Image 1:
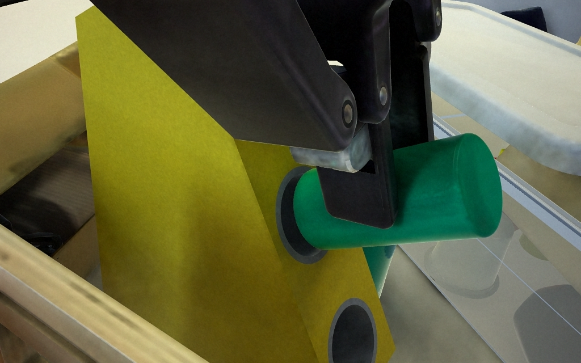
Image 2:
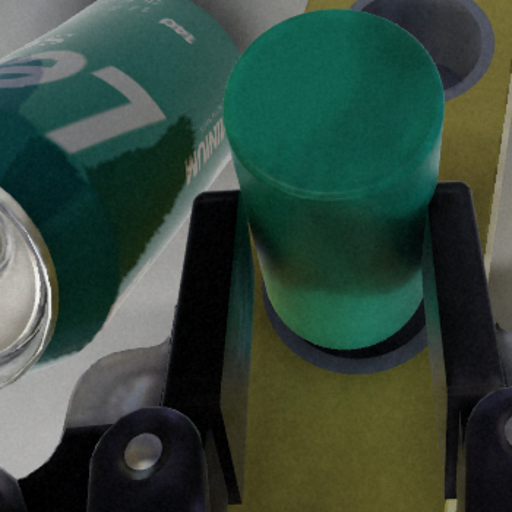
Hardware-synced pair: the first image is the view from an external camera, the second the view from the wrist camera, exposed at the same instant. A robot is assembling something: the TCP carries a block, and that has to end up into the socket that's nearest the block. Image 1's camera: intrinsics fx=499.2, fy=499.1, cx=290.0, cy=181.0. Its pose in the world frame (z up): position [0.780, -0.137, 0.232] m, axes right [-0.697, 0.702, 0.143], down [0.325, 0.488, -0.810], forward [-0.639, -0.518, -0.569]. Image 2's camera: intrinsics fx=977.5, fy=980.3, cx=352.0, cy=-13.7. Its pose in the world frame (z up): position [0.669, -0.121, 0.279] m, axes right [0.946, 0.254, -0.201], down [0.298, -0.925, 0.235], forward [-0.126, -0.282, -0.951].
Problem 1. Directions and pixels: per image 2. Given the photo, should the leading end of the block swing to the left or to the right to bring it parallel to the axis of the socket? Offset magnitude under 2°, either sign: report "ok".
ok
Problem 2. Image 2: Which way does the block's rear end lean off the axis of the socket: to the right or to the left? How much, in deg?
right, 1°
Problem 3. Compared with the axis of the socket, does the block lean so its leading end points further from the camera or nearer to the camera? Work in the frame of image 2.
further
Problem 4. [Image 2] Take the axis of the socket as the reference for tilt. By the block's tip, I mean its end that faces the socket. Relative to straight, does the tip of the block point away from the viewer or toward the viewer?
away
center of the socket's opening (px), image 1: [307, 214]
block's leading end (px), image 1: [320, 209]
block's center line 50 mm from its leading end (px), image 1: [449, 188]
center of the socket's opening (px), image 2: [358, 277]
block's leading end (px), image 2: [346, 267]
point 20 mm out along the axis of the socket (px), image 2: [351, 223]
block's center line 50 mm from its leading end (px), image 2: [334, 131]
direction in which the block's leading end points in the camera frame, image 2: [0.03, 0.61, 0.79]
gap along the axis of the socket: 5.0 mm
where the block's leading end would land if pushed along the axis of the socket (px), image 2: [348, 280]
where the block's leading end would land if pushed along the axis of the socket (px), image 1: [309, 210]
